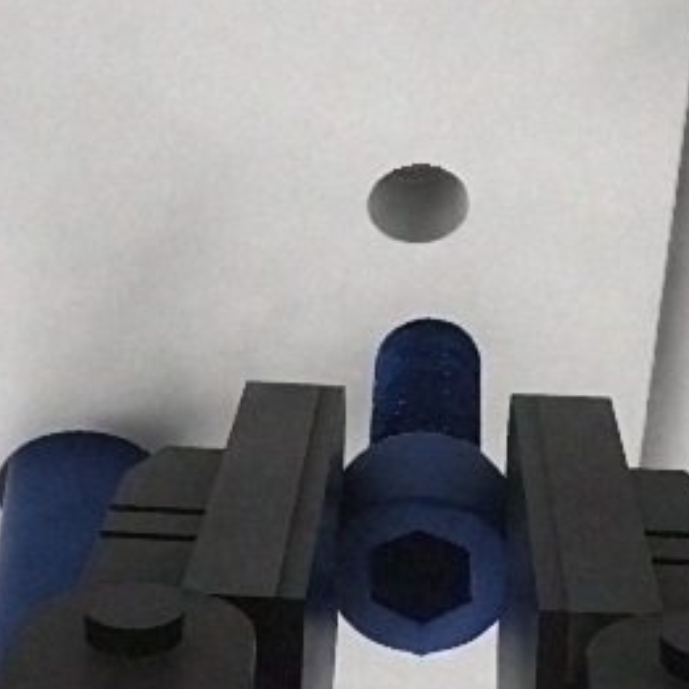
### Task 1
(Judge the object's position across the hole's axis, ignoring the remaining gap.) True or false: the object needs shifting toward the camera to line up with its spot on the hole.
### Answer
False
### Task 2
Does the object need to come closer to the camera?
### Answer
No.
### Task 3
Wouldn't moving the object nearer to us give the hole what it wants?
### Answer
No
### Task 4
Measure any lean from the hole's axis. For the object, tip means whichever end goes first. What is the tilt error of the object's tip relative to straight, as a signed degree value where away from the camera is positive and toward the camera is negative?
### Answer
+14°
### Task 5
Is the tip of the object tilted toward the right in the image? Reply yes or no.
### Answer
yes
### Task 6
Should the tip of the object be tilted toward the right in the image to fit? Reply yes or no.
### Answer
no
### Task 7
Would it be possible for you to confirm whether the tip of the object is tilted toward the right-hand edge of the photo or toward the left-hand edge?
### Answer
It is tilted toward the right-hand edge.
